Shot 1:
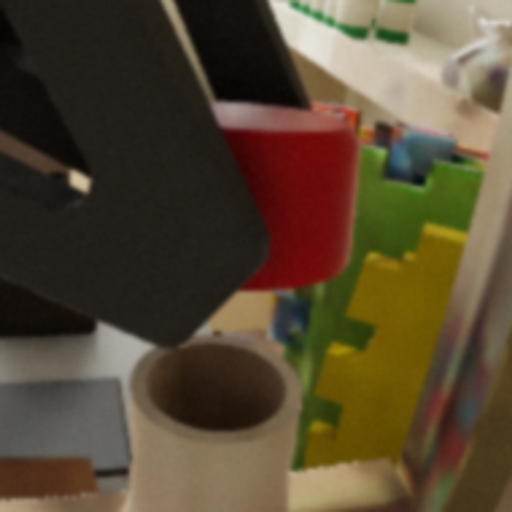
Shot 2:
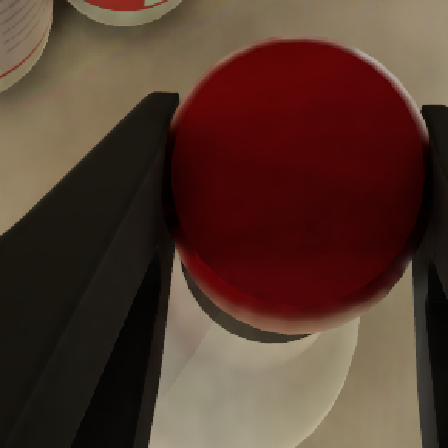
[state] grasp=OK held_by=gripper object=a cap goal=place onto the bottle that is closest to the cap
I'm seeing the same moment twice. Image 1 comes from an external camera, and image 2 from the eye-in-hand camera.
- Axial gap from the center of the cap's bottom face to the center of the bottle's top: 18.8 mm
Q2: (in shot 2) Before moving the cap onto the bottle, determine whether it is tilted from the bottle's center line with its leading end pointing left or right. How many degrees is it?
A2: Right, 8 degrees
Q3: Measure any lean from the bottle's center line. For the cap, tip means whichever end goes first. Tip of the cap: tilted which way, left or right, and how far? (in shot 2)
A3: 8° to the right
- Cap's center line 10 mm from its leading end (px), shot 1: (239, 155)
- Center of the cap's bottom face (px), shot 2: (296, 193)
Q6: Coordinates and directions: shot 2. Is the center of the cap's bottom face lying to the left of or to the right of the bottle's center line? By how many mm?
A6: Left, 0.2 mm
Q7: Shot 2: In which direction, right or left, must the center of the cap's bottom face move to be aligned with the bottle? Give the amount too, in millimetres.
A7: Right, 0.2 mm
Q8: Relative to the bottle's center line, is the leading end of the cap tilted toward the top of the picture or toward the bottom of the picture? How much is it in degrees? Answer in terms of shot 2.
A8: Up, 5 degrees
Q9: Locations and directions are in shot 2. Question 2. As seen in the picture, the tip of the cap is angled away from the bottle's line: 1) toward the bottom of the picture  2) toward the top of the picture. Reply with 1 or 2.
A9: 2
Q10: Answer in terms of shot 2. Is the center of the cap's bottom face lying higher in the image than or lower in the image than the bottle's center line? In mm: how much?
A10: Higher, 0.5 mm
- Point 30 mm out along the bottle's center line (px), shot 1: (238, 148)
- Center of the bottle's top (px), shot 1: (216, 384)
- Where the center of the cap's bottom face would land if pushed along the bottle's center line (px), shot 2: (271, 234)
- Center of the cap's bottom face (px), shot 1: (232, 247)
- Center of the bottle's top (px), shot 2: (273, 239)
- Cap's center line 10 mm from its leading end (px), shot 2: (297, 175)
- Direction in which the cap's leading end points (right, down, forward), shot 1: [-0.10, 0.94, 0.33]
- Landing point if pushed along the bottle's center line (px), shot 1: (220, 384)
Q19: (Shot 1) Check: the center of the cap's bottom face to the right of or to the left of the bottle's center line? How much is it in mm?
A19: Right, 0.5 mm
